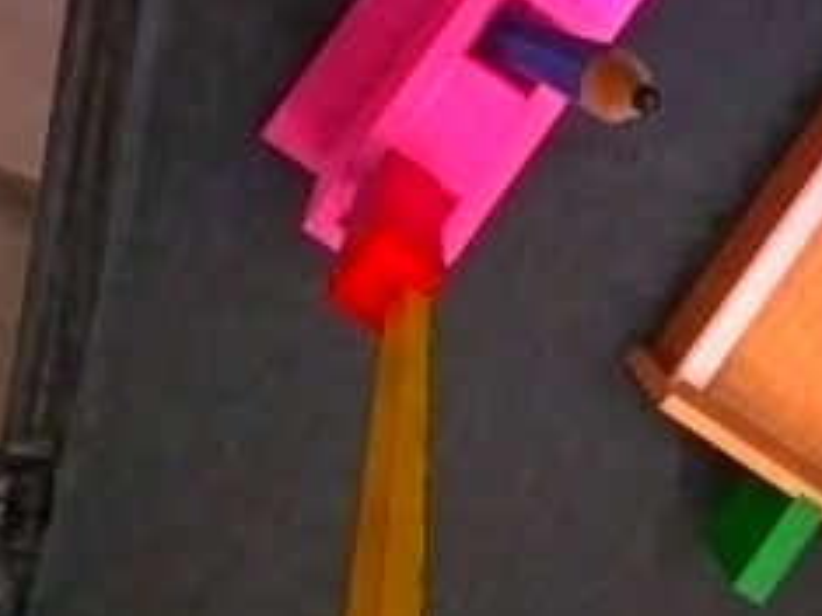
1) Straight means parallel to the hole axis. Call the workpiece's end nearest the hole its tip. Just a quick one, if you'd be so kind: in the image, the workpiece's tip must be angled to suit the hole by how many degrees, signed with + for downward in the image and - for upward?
+4°
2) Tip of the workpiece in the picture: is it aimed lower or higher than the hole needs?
higher
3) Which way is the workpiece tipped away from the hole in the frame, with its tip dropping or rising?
rising
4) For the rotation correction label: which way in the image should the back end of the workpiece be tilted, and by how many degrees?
Right, 3°
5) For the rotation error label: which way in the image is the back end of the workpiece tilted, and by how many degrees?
Left, 3°
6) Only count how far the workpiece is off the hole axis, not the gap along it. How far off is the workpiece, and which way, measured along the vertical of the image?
6 mm toward the top
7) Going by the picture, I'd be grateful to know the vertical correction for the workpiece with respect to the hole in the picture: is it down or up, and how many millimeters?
Down, 6 mm
